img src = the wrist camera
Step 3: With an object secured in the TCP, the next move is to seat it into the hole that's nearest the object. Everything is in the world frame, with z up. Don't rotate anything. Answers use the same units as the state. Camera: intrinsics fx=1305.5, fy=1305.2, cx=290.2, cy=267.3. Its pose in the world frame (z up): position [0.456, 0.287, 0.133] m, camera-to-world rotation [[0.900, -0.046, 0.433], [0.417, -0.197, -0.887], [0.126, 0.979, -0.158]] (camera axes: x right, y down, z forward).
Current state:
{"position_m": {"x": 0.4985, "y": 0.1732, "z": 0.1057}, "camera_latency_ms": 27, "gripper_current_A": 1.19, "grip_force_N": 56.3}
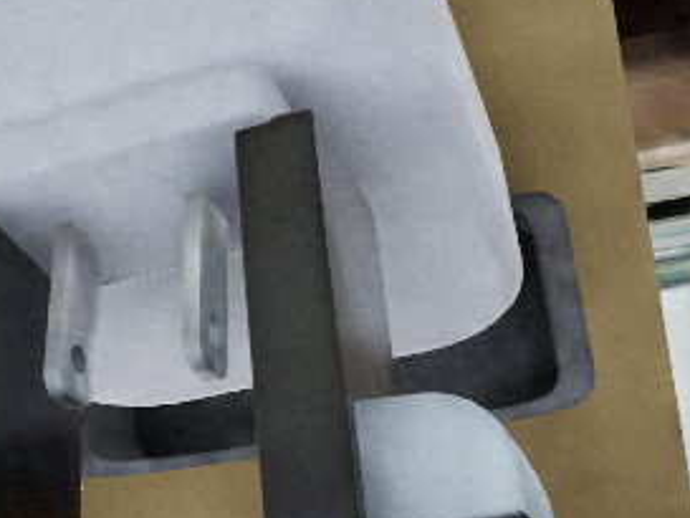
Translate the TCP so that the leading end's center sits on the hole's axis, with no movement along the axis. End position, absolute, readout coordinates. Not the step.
{"x": 0.4970, "y": 0.1720, "z": 0.1090}

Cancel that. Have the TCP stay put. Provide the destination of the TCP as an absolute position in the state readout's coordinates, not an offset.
{"x": 0.4985, "y": 0.1732, "z": 0.1057}
